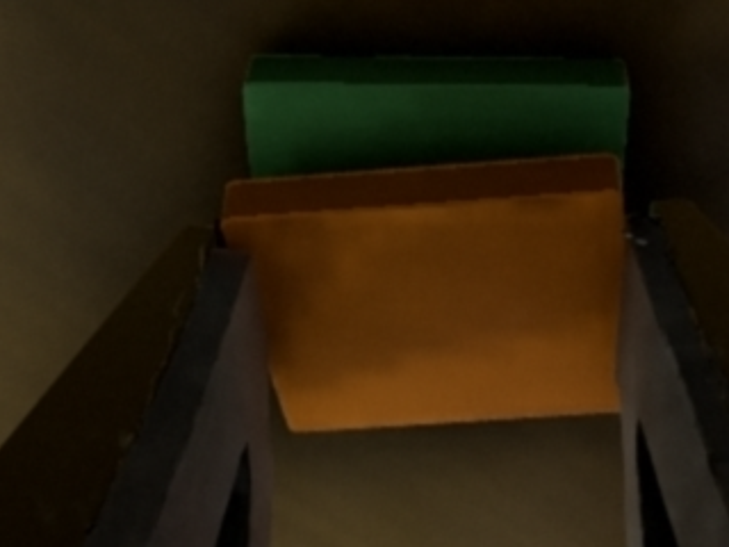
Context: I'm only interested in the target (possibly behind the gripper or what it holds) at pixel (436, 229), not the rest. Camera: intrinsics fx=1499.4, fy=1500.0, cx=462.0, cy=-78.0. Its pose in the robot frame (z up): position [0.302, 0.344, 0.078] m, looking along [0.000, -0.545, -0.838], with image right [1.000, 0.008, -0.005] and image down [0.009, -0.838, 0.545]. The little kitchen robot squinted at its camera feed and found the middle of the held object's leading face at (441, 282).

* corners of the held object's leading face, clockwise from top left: (224, 180), (617, 151), (629, 370), (293, 392)
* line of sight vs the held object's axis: 55 degrees
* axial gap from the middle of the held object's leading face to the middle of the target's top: 2 mm
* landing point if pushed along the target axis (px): (442, 257)
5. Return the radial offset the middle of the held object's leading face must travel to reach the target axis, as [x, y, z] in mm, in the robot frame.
[-0.4, 2.7, 0.0]
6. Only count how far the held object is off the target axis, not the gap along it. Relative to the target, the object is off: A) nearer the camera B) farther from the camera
B
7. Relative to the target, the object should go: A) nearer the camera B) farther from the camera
A
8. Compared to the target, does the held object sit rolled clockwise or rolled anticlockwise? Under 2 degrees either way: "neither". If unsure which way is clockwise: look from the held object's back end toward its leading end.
anticlockwise
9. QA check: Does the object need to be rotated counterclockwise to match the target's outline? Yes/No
No
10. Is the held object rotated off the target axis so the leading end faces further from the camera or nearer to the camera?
nearer
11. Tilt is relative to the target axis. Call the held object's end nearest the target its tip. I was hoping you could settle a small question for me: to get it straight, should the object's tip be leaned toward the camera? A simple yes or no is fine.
No
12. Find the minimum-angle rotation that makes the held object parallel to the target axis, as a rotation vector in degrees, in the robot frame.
[-8, -1, 0]
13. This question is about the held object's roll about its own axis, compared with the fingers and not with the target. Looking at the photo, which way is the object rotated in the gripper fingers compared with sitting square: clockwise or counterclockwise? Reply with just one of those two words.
counterclockwise
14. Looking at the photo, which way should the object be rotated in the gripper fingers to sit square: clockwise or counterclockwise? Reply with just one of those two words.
clockwise
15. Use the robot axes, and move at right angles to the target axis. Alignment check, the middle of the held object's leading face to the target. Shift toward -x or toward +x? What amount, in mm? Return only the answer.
0 mm
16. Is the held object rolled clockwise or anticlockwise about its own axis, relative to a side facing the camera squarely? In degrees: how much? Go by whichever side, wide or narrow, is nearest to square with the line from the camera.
anticlockwise, 6 degrees
